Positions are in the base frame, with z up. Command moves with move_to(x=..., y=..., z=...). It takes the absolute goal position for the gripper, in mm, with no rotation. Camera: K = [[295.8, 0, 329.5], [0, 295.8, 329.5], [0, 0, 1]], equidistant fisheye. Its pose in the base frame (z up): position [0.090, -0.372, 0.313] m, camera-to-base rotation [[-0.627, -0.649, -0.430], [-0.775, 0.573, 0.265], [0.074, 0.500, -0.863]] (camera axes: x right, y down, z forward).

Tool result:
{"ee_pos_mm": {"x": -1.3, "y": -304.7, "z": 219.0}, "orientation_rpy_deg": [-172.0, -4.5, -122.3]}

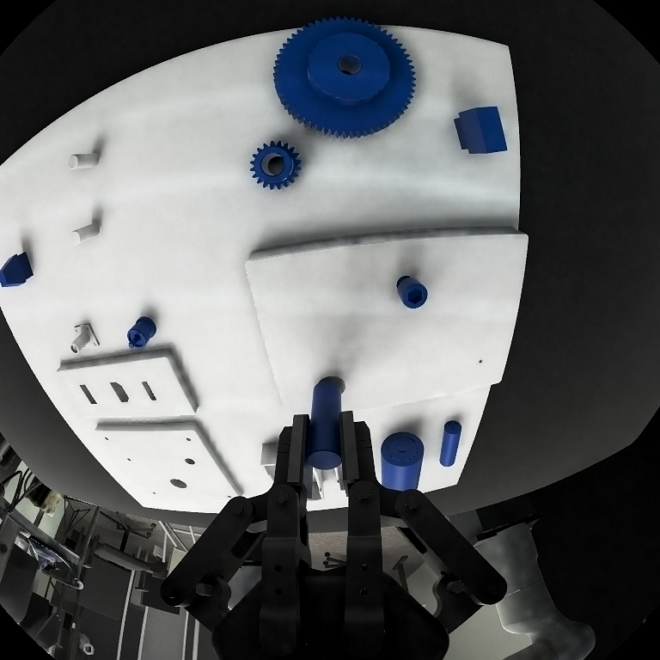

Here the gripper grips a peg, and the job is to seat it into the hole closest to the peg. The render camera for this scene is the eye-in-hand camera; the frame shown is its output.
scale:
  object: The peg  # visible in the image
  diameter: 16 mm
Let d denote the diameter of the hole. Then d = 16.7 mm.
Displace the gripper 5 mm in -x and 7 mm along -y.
move_to(x=-6.3, y=-311.7, z=219.0)
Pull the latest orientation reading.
[-172.0, -4.5, -122.3]
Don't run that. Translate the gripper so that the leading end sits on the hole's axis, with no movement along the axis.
move_to(x=-3.5, y=-306.3, z=219.0)
